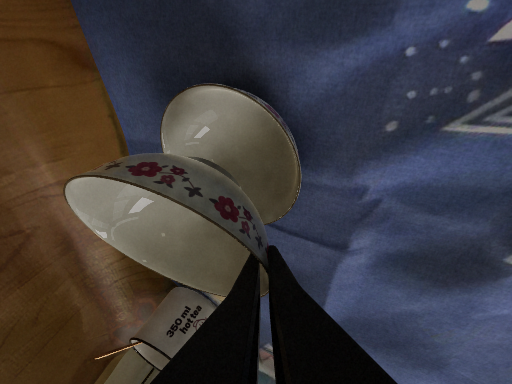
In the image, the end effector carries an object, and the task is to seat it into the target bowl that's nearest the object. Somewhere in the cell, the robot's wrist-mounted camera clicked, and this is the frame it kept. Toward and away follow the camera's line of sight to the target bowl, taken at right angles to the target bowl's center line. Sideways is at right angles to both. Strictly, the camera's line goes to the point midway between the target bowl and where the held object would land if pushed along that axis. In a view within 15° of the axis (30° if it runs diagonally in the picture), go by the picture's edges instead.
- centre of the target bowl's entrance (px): (224, 165)
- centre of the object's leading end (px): (207, 184)
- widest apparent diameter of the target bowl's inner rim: 156 px
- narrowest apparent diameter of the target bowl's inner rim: 112 px
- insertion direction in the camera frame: [0.42, -0.56, 0.72]
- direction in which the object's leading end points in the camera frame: [0.33, -0.75, 0.57]
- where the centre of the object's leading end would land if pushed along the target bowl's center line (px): (230, 161)
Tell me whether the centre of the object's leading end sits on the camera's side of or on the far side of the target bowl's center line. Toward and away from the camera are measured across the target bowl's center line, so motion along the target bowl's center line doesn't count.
camera's side
